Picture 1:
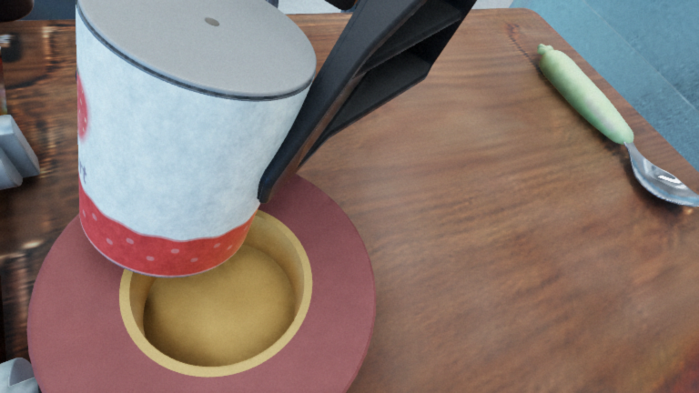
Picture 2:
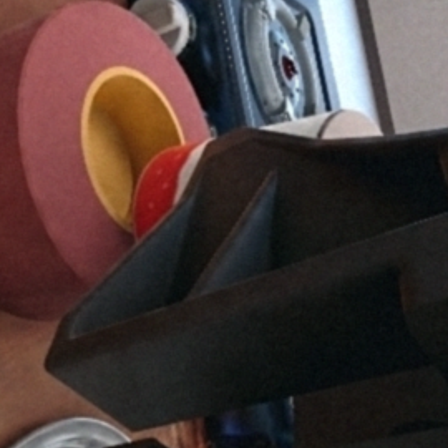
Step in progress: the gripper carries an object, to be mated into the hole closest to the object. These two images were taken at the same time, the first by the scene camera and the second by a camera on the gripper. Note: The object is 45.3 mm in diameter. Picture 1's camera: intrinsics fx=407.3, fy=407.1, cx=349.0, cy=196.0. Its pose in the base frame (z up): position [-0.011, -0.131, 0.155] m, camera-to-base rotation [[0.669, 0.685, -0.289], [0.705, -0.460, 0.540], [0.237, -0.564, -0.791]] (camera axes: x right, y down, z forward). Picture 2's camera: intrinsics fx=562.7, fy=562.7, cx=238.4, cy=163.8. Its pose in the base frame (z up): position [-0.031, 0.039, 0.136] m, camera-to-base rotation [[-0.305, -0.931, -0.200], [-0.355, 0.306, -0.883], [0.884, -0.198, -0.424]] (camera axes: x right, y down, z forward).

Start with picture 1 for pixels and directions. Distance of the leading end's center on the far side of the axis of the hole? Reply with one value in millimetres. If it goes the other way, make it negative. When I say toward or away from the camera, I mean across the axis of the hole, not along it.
21.2
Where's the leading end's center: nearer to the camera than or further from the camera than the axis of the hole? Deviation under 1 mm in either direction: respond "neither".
Further
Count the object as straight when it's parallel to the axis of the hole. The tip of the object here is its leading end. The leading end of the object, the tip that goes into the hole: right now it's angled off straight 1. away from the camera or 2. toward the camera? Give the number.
2
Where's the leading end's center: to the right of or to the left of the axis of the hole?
Left
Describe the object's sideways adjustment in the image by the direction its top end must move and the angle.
Left, 13°
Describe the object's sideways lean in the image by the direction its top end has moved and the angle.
Right, 13°
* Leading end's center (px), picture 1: [171, 212]
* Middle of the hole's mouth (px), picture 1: [222, 279]
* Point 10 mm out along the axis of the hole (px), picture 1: [221, 264]
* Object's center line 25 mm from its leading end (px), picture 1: [184, 151]
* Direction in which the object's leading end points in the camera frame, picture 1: [-0.41, 0.64, 0.64]
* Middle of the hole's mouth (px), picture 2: [142, 151]
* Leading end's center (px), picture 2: [187, 218]
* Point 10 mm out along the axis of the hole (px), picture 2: [169, 144]
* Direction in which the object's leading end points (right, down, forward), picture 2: [-0.77, 0.14, 0.63]
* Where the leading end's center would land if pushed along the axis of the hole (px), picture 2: [169, 222]
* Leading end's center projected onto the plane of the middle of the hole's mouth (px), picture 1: [173, 223]
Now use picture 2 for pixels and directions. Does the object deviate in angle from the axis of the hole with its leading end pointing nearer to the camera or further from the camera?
Further
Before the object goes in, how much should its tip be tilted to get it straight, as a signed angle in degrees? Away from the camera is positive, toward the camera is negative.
-14°
